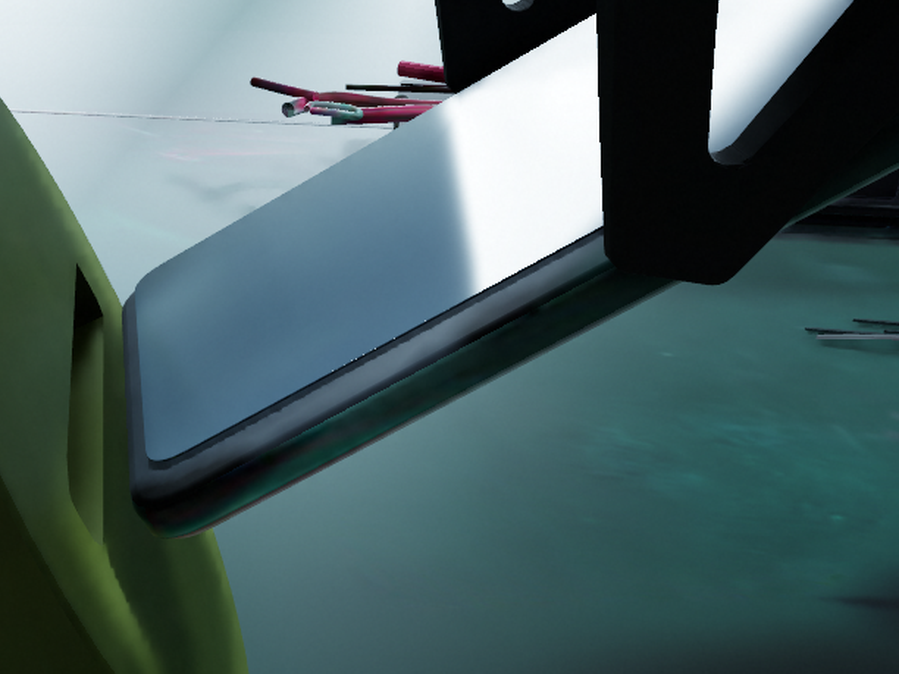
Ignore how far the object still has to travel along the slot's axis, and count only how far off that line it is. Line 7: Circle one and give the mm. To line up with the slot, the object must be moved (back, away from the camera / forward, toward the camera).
Forward, toward the camera, 2.9 mm

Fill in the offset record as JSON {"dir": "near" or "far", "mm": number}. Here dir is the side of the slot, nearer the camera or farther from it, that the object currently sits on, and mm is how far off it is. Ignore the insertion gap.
{"dir": "far", "mm": 2.9}

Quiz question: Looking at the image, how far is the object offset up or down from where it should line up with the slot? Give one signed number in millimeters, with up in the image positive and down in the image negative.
-6.0 mm

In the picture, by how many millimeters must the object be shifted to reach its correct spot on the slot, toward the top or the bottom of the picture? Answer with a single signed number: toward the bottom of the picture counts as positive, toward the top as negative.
-6.0 mm

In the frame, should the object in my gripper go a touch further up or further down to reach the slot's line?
up

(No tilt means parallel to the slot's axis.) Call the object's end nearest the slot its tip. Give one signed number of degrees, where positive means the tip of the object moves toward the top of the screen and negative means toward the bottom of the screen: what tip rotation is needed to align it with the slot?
5

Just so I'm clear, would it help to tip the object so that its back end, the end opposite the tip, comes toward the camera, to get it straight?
No

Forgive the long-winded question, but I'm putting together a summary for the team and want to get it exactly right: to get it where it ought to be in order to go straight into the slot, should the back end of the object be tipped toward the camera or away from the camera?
Away

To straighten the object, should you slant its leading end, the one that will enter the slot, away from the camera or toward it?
toward
